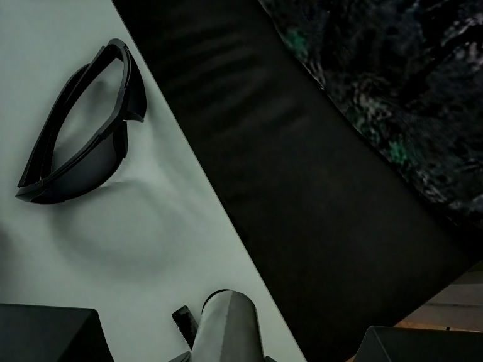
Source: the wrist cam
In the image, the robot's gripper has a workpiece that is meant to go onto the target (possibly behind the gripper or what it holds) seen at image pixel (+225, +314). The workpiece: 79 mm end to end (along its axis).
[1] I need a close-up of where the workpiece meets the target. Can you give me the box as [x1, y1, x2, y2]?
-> [140, 222, 280, 362]
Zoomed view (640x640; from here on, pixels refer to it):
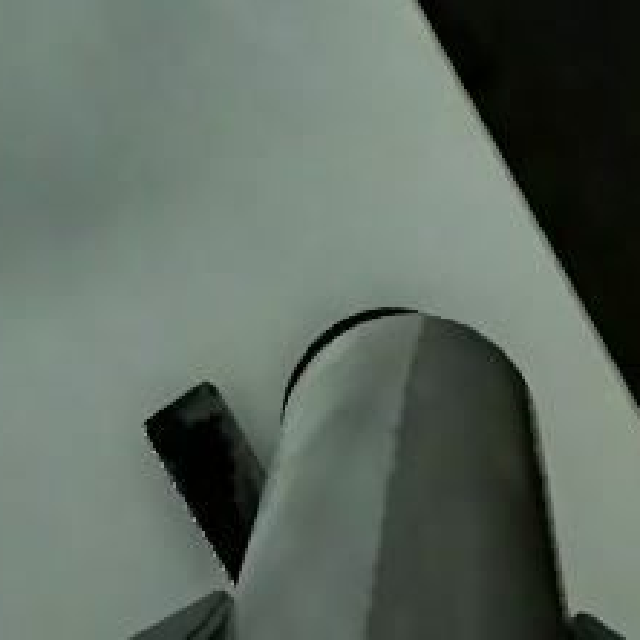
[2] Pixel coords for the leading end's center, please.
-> (411, 443)
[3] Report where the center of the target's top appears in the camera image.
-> (389, 421)
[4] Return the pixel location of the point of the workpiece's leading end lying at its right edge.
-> (540, 451)
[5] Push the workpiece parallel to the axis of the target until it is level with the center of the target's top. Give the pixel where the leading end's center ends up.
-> (358, 421)
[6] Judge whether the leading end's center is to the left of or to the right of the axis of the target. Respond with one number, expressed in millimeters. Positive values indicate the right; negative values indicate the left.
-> -4.8
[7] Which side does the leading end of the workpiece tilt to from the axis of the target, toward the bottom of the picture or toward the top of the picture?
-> Up
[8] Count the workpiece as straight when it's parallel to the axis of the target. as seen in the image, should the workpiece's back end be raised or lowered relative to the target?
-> it should be raised.
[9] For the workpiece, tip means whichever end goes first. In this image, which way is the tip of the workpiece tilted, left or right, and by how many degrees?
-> Right, 11 degrees
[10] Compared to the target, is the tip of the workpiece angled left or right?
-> Right.
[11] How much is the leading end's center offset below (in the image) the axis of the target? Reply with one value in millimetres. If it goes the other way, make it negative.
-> -0.1
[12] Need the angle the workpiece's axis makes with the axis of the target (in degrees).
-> 22°
